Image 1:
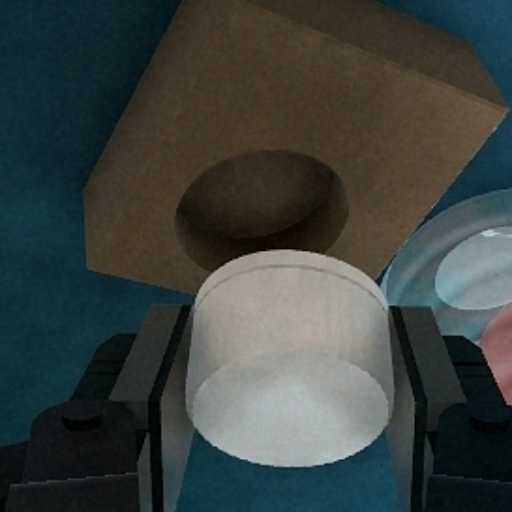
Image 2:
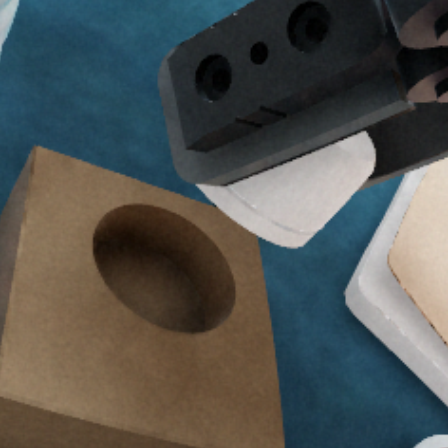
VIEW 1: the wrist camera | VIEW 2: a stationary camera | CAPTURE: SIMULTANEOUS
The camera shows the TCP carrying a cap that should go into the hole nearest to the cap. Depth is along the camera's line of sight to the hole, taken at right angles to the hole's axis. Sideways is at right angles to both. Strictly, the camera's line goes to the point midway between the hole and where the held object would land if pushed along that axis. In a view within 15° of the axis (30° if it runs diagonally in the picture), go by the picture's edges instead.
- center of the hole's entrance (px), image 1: [263, 217]
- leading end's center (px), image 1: [291, 313]
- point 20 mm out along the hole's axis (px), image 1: [282, 294]
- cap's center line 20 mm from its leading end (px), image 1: [290, 411]
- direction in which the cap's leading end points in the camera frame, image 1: [-0.01, -0.67, 0.74]
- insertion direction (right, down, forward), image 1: [-0.20, -0.66, 0.72]
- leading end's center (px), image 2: [239, 182]
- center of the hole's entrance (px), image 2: [166, 265]
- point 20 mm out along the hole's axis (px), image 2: [216, 198]
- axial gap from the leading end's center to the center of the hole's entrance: 26.6 mm
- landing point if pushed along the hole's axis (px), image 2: [170, 274]
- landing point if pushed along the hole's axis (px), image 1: [264, 209]
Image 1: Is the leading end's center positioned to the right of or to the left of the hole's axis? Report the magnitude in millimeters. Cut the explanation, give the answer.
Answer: right, 0.6 mm
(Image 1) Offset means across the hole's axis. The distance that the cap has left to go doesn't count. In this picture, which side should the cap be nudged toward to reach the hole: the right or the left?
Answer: It should be nudged toward the left.
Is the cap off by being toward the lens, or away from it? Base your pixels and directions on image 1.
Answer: Toward the lens, 2.1 mm.
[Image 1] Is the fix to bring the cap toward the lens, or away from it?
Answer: Away from the lens, 2.1 mm.
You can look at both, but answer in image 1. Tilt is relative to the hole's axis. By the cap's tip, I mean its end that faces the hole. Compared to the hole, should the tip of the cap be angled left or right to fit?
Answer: Left.
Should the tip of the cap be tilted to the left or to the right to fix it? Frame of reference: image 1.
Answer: The tip should be tilted to the left.
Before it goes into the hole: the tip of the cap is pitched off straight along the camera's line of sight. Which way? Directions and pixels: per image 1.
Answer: Away from the lens
